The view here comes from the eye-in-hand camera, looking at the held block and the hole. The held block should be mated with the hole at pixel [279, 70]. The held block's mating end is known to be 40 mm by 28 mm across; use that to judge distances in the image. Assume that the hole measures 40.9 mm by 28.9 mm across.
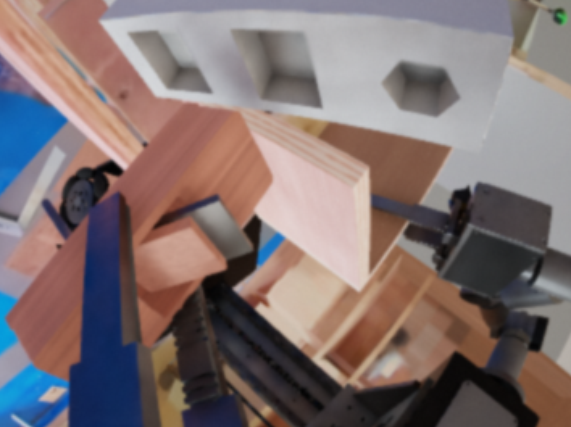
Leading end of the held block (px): [231, 140]
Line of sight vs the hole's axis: 51.5°
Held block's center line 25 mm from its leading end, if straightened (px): [204, 193]
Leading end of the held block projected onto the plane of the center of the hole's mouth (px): [254, 92]

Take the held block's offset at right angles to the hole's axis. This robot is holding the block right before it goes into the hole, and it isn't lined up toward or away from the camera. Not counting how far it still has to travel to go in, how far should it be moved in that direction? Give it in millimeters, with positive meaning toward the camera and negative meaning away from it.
+21.9 mm

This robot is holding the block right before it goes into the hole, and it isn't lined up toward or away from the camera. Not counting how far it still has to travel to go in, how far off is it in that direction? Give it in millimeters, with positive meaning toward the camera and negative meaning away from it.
-21.9 mm

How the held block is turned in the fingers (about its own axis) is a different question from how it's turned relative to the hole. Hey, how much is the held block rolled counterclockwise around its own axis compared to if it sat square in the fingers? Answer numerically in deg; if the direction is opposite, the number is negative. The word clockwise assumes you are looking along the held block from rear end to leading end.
-2.1

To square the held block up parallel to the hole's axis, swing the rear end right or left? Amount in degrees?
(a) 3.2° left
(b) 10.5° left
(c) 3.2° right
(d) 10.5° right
d

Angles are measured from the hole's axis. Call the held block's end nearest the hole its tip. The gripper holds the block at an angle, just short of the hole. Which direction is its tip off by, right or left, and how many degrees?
Right, 10.5 degrees

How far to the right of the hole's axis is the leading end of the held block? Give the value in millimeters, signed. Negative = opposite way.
-5.3

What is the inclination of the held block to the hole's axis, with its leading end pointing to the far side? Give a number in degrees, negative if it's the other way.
1.3

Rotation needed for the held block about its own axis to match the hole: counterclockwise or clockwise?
Clockwise

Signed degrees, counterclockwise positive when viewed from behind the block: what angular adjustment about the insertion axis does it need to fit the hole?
-9.8
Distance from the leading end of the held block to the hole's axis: 22.6 mm
